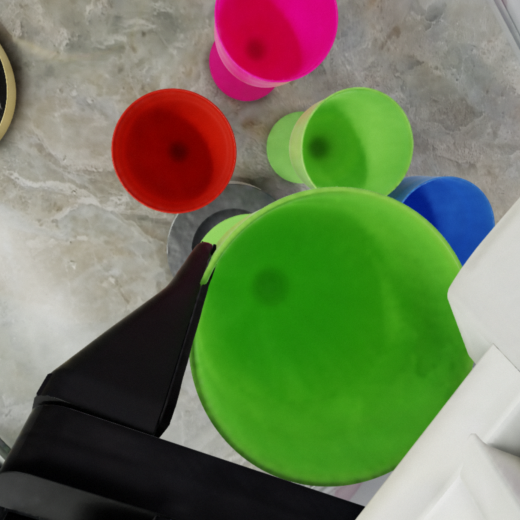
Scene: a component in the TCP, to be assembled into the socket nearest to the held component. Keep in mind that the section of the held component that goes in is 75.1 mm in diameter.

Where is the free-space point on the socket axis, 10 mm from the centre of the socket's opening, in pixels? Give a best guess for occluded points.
[234, 251]
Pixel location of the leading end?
[251, 272]
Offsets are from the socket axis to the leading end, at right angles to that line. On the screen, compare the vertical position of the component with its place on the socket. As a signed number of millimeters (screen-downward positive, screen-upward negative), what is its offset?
-20.2 mm
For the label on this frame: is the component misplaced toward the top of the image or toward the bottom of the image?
Top
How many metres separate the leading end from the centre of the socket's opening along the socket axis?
Unclear when looking along the axis: probably 0.1370 to 0.1830 m. A look from the side would settle it.
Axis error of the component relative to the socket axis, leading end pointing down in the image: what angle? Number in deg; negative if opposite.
9
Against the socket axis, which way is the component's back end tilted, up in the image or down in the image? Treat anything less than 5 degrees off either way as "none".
Up
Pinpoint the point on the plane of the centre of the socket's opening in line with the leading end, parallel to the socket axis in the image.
[229, 229]
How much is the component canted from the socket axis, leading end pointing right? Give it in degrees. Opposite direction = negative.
-1
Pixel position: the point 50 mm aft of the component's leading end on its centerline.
[264, 282]
